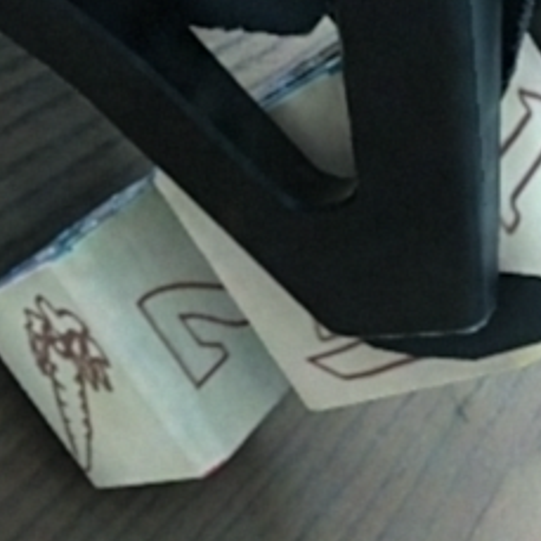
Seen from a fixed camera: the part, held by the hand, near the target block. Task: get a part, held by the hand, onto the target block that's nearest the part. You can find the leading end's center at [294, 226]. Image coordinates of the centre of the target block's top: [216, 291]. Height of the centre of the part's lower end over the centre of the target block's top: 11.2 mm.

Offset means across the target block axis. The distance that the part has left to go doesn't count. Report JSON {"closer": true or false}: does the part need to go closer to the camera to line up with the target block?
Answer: {"closer": true}

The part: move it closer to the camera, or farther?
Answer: Closer

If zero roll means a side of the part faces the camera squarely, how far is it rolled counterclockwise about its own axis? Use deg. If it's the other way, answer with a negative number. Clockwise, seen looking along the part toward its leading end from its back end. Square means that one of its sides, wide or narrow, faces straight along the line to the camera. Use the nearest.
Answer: +15

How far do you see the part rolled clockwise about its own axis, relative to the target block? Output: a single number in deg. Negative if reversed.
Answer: 0

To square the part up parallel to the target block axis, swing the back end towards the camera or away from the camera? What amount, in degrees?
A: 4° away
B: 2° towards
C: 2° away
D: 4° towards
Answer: D

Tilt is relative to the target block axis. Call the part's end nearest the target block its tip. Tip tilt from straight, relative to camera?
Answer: 4° toward the camera.

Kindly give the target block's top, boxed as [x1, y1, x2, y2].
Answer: [58, 132, 348, 474]

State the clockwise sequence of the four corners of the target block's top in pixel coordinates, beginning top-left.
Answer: [58, 252], [215, 132], [348, 323], [217, 474]

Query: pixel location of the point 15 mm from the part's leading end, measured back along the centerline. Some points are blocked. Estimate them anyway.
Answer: [391, 184]

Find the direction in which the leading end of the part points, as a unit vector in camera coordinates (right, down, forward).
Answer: [-0.61, 0.35, 0.71]

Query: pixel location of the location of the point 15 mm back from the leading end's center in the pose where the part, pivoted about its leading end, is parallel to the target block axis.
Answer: [385, 187]

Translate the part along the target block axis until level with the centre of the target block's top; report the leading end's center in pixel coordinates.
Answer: [238, 250]

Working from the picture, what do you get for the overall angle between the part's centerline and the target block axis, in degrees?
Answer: 4°
